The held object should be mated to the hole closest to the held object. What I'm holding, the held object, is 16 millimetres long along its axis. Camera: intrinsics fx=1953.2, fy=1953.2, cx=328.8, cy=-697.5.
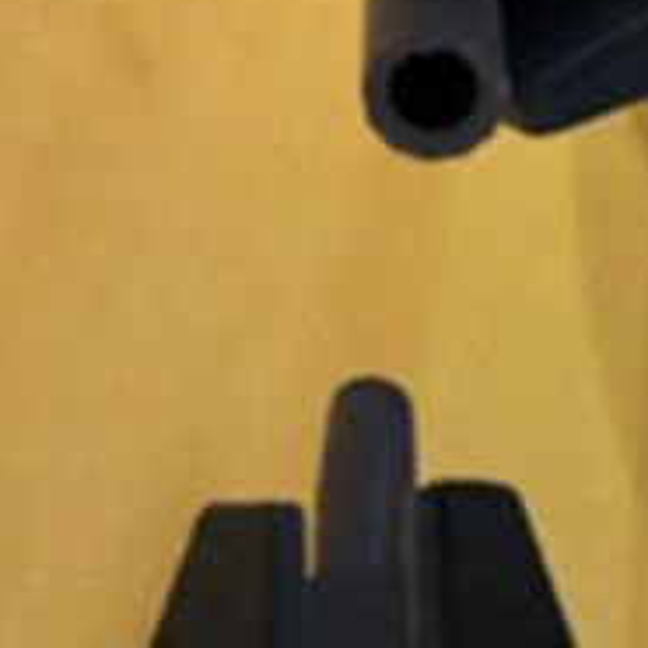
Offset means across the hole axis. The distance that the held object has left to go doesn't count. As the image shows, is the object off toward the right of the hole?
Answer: No
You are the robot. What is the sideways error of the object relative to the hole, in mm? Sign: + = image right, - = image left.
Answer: -3 mm
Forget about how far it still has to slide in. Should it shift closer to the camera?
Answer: Yes
